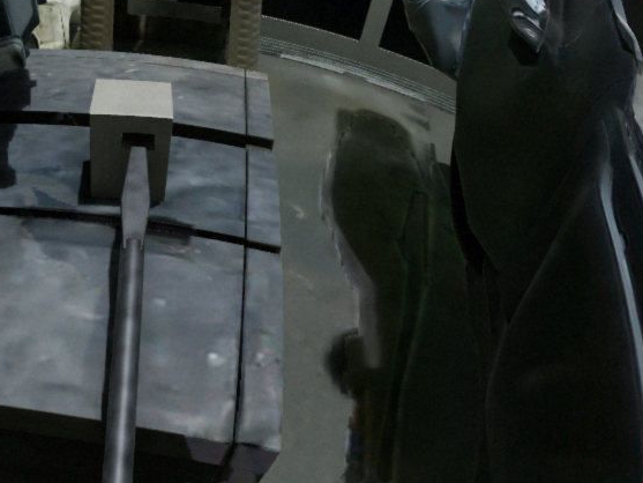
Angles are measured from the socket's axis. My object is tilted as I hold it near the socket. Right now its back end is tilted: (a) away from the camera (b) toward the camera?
a

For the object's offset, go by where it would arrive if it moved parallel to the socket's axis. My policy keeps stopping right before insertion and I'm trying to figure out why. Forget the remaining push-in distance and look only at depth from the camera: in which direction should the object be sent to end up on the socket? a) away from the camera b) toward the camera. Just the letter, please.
a
